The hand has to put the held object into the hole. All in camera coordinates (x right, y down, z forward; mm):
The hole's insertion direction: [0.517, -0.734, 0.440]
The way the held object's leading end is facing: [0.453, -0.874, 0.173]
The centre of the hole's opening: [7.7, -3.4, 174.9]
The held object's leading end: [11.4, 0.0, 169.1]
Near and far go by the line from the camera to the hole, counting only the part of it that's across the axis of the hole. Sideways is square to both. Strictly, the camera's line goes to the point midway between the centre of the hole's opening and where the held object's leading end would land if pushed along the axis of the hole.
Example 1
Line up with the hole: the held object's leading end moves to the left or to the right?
left
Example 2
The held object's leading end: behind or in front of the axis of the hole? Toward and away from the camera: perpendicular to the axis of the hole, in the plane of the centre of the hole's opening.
in front
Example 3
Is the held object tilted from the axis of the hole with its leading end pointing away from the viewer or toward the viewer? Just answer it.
toward
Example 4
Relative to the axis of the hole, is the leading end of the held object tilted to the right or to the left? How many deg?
left, 6.9 deg
